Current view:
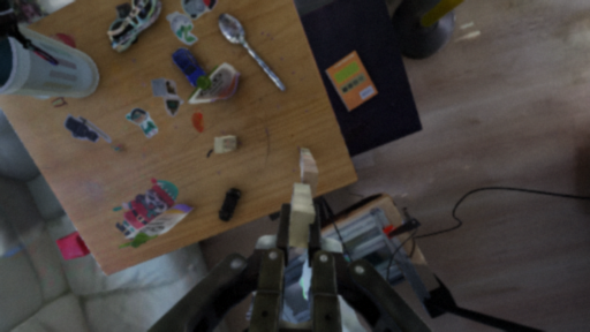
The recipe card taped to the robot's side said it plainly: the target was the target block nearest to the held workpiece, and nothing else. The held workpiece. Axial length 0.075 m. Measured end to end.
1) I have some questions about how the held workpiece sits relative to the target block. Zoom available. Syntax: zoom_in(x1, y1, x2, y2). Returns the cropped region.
zoom_in(240, 150, 360, 270)
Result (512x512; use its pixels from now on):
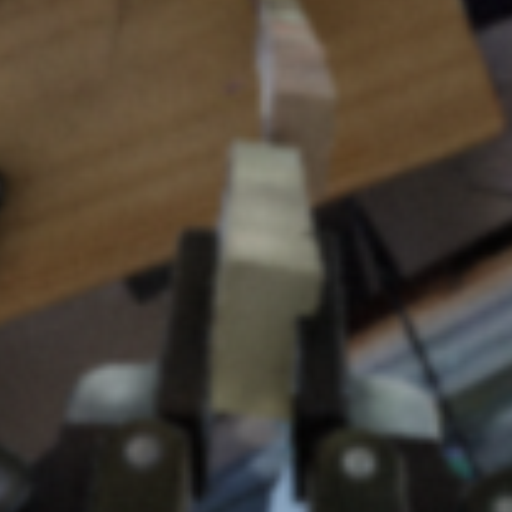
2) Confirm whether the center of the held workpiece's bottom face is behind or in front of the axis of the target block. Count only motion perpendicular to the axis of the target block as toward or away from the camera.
behind
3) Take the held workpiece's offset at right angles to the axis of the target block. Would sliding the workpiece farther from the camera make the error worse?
Yes
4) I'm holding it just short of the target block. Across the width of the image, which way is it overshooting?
To the left.
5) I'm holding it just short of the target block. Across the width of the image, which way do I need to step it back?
To the right.
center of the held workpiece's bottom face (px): [256, 195]
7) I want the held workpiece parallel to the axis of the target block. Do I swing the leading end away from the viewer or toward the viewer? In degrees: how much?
toward, 1°
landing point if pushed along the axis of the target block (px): [256, 191]
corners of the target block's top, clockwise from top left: [272, 91], [338, 97], [326, 203], [260, 196]
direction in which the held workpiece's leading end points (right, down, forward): [0.02, -0.17, 0.99]
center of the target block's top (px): [299, 147]
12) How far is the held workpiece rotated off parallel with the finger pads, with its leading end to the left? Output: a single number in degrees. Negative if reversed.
1
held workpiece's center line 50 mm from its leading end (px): [257, 281]
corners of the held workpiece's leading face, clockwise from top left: [232, 138], [297, 148], [280, 251], [216, 241]
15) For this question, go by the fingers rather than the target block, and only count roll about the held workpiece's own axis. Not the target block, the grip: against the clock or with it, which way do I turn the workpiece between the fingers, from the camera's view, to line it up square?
against
